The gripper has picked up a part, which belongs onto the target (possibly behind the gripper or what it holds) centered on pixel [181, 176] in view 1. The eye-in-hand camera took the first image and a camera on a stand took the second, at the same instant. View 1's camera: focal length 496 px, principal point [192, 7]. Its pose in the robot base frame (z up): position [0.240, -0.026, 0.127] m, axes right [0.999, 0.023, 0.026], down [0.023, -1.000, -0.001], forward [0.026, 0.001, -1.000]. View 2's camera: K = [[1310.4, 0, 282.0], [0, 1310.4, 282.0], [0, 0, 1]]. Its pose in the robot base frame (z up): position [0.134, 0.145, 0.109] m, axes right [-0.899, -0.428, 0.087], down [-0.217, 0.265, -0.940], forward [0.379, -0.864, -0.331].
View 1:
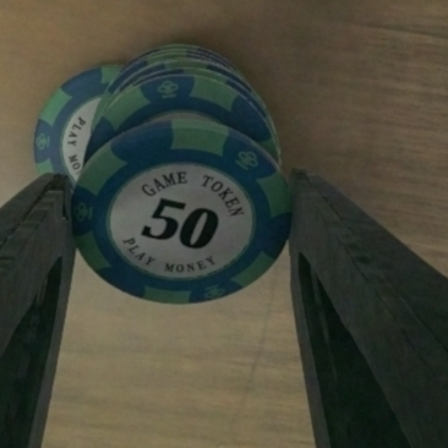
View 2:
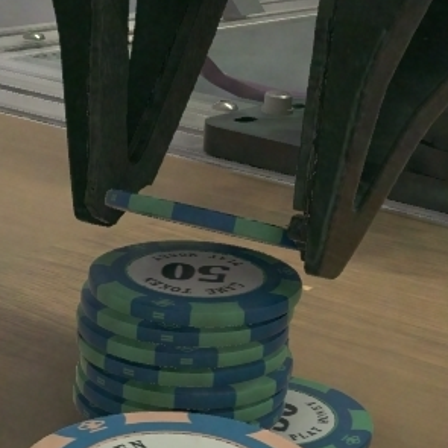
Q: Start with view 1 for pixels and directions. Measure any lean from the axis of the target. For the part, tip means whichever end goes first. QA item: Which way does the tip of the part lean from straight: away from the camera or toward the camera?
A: The tip leans 20° toward the camera.
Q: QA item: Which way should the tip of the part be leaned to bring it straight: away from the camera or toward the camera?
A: The tip should be leaned 20° away from the camera.
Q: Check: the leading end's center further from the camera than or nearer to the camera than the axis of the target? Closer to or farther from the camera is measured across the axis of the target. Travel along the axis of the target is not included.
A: further
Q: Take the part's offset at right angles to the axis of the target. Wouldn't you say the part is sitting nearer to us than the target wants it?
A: No
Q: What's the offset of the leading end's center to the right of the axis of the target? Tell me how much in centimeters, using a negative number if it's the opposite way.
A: -0.01
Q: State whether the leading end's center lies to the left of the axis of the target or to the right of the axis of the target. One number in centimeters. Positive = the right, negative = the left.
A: -0.01
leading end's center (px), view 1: [181, 210]
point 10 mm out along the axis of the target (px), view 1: [181, 196]
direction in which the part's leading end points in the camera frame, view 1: [-0.02, -0.34, 0.94]
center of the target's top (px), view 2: [196, 271]
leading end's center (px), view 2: [208, 229]
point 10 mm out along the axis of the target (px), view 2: [200, 220]
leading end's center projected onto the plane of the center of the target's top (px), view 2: [206, 266]
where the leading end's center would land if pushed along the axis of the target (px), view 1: [181, 195]
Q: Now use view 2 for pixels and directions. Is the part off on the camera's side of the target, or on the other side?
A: the other side
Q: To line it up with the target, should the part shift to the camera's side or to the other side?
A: the camera's side
